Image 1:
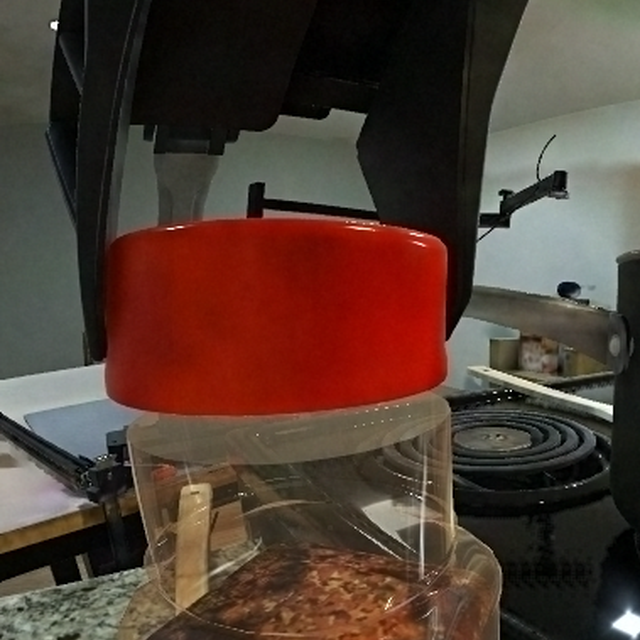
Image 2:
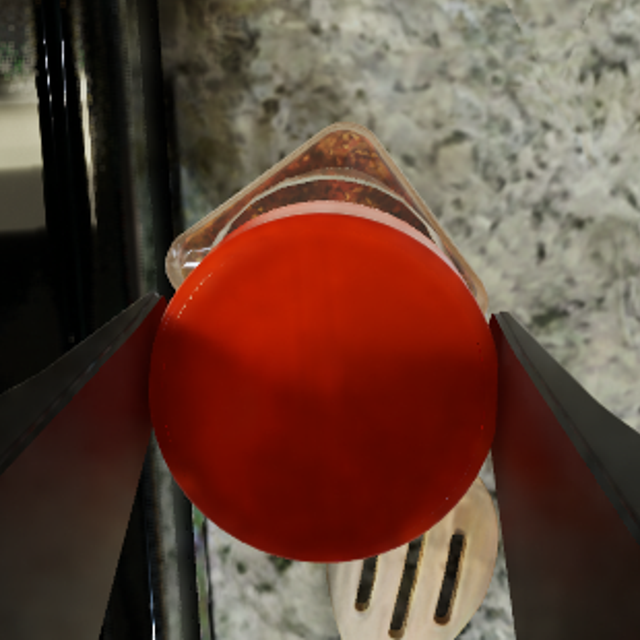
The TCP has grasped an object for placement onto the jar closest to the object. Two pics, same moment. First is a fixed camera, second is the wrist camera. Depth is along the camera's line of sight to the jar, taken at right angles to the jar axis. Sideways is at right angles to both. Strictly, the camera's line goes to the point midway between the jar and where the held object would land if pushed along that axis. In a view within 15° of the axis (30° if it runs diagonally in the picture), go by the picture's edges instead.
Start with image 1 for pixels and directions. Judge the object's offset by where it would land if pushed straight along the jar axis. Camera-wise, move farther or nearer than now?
Nearer
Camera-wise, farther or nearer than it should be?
Farther
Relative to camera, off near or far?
Far
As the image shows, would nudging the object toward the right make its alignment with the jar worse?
No
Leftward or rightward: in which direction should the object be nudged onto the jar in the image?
Rightward
